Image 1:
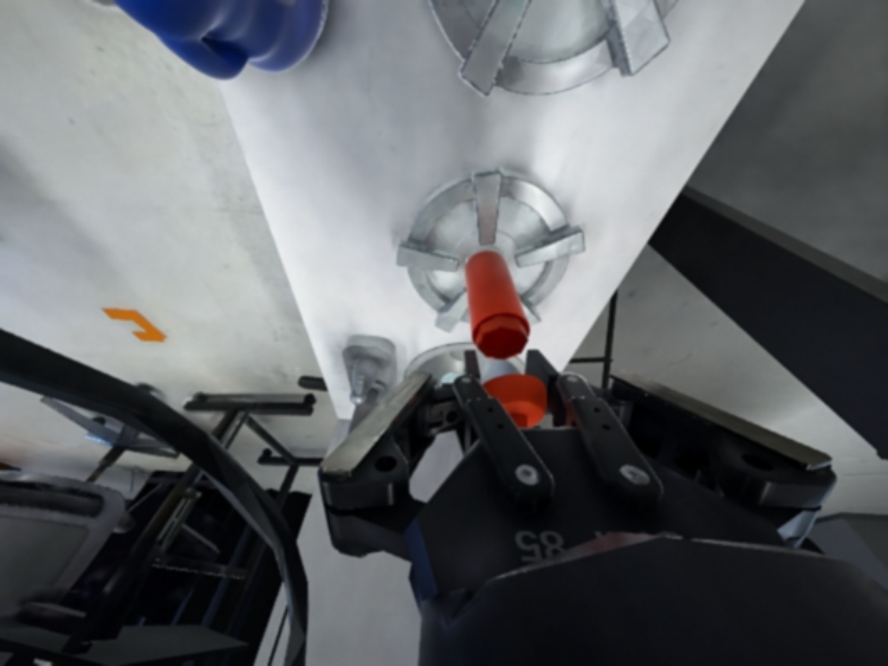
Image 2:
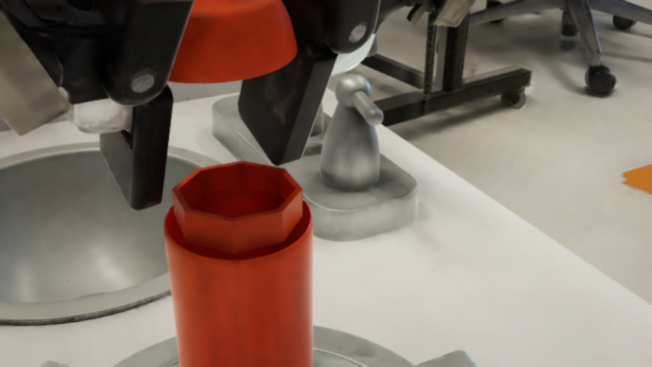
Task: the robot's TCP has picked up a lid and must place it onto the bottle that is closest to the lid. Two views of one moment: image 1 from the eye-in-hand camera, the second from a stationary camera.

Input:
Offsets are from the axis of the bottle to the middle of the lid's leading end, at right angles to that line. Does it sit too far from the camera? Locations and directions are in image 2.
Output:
Yes.
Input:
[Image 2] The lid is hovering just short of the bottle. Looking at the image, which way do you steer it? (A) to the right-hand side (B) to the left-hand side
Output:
A
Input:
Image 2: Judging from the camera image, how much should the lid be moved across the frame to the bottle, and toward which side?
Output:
3.4 mm toward the right
